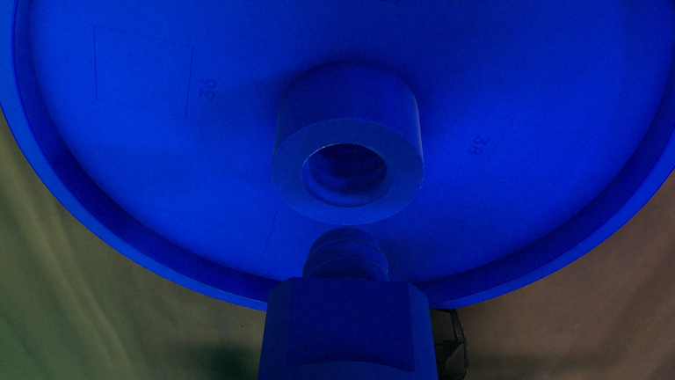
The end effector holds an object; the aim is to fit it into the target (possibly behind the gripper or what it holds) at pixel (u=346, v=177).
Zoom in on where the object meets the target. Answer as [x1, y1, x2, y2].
[170, 0, 550, 380]
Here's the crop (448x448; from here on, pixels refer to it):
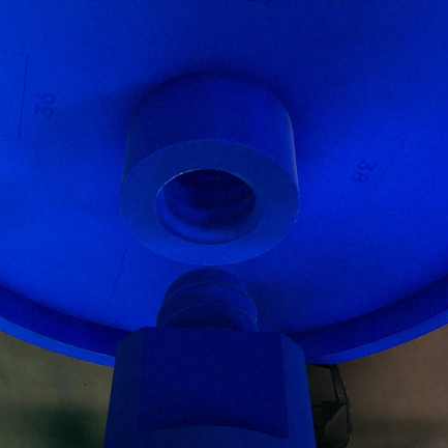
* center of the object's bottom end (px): (207, 291)
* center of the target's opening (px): (208, 209)
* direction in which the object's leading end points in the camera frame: [0.01, -0.65, 0.76]
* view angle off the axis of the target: 46.1°
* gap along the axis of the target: 21.5 mm
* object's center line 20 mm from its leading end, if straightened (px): (206, 369)
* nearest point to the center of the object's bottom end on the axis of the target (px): (207, 279)
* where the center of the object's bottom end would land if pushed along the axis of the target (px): (208, 222)
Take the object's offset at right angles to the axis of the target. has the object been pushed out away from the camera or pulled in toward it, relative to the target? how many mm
pushed out away from the camera, 4.5 mm
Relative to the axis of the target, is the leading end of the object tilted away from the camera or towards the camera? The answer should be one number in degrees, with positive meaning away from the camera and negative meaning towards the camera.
6.9
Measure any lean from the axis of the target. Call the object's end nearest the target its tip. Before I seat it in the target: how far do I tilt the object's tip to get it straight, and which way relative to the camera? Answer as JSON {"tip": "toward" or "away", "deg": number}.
{"tip": "toward", "deg": 6.9}
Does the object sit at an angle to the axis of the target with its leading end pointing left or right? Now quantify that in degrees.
0.5° left
